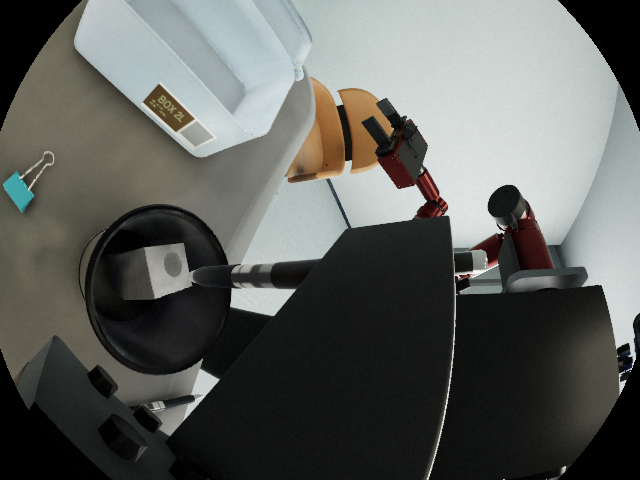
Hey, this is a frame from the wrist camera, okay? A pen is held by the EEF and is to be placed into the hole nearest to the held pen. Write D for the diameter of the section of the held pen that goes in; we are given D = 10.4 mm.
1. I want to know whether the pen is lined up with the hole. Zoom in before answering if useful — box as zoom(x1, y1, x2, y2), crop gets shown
zoom(160, 230, 260, 330)
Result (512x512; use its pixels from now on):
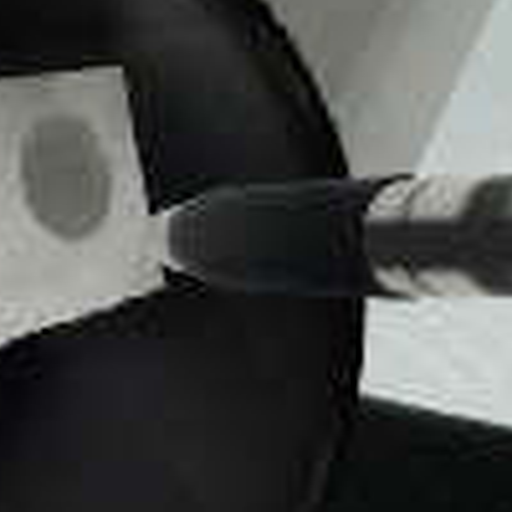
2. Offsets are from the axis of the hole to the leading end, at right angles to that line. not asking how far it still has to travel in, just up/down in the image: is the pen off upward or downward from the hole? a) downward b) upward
a
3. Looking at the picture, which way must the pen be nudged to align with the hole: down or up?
Up
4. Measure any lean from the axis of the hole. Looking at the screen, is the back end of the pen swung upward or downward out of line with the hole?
downward
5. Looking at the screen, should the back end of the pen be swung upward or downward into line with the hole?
upward
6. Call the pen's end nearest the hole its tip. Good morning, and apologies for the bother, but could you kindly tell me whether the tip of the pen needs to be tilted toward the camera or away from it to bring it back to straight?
Toward
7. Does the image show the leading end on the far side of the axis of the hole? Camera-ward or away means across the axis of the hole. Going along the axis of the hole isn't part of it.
yes
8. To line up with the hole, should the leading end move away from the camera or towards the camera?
towards
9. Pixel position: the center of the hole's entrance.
x=68, y=177
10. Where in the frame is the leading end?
x=145, y=237
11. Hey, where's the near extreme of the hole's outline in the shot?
x=20, y=182
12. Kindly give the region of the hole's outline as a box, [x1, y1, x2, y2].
[20, 113, 112, 241]
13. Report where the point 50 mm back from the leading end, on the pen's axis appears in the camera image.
x=393, y=237
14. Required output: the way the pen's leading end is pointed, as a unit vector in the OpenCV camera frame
[-0.85, 0.12, 0.52]
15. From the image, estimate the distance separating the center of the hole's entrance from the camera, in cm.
15.5 cm
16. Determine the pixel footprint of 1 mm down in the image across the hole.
8.2
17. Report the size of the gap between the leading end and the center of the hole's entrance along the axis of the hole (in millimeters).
10 mm
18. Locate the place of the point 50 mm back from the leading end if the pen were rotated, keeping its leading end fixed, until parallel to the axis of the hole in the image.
x=504, y=189
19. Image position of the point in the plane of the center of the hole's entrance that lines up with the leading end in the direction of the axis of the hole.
x=89, y=244
